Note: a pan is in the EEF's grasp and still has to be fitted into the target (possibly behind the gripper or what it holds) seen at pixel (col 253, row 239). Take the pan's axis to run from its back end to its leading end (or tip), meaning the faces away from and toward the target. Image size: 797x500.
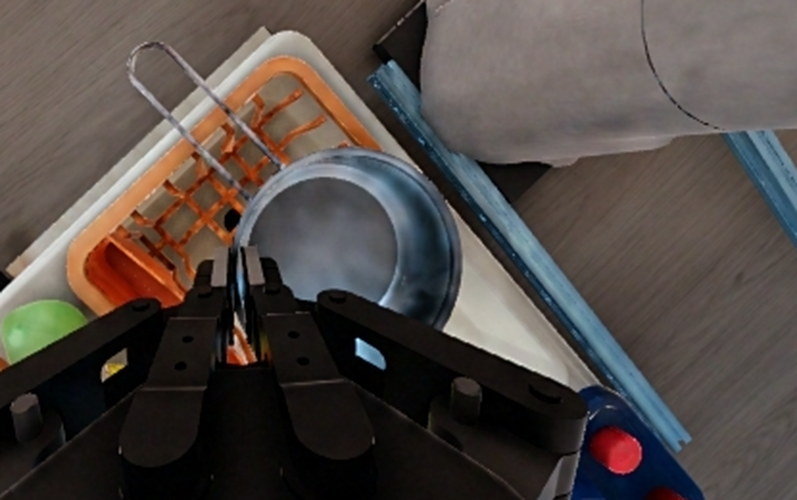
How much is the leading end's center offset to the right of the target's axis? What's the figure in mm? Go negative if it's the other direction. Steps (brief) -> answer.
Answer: Leading end at [323, 254], target at [253, 239]
Gap along the axis ≈ 9.3 mm
Pushed straight in, it lands at [317, 250]
Its miss has a component of 64.4 px to the right
Scale that way ≈ 1.96 px/mm
Offset = 64.4 / 1.96 = 32.9 mm
=> 32.9
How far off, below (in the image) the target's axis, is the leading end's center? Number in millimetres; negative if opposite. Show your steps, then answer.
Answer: Leading end at [323, 254], target at [253, 239]
Gap along the axis ≈ 9.3 mm
Pushed straight in, it lands at [317, 250]
Its miss has a component of 12.2 px toward the bottom of the picture
Scale that way ≈ 1.97 px/mm
Offset = 12.2 / 1.97 = 6.2 mm
=> 6.2
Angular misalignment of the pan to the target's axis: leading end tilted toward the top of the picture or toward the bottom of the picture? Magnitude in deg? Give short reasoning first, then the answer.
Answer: Leading end at [323, 254]
20 mm back along its center line: [340, 264]
If it were straight, that would be at [339, 266]
The difference has a component of 2.0 px toward the top of the picture
At about 2.28 px/mm, that's 2.0 / 2.28 = 0.9 mm
Its back end leans asin(0.9 / 20) = 3° that way, so its leading end points toward the bottom of the picture
=> down, 3°
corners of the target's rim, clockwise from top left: [71, 268], [287, 59], [421, 213], [220, 407]
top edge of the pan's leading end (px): [324, 165]
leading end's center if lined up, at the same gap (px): [256, 243]
